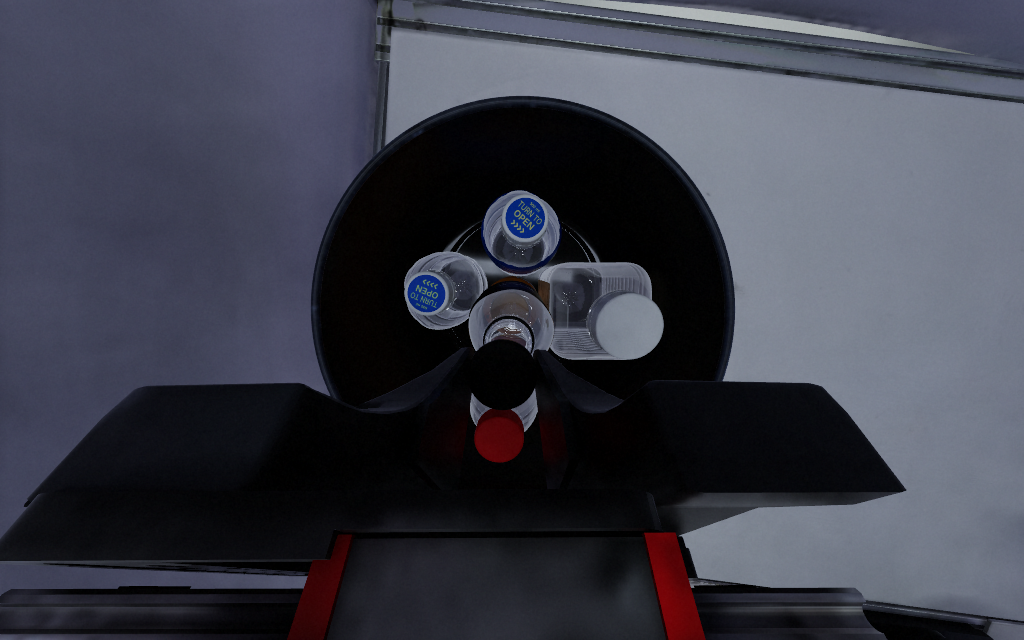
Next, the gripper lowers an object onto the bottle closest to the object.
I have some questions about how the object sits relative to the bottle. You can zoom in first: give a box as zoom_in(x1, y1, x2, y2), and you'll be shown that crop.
zoom_in(440, 280, 570, 410)
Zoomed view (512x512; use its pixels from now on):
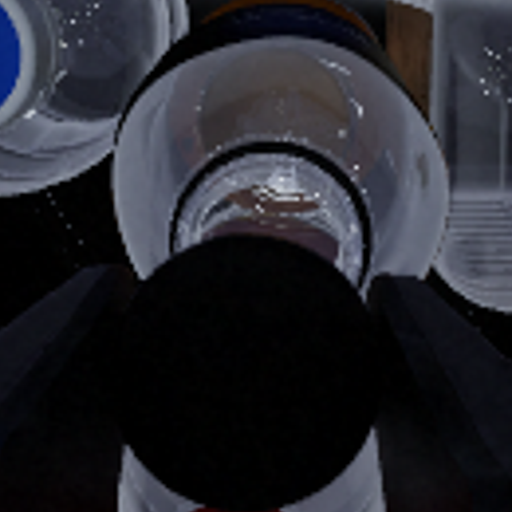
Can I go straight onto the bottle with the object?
Not yet. Swing the object's rear end 12 deg down in the image, pivoting on its leading end. Move the object 0.0044 m up in the image. Then slide it straight on.
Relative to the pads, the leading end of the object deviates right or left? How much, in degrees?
0 deg
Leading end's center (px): (248,362)
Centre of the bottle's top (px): (266,260)
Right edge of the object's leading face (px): (379,363)
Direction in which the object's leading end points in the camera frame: [0.00, 0.06, 1.00]
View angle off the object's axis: 6 deg
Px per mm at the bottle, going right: 7.0
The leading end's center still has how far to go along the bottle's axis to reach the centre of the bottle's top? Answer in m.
Unclear when looking along the axis: probably 0.0220 to 0.0400 m. A side view would settle it.
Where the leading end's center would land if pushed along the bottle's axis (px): (261,290)
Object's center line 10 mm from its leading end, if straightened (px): (243,391)
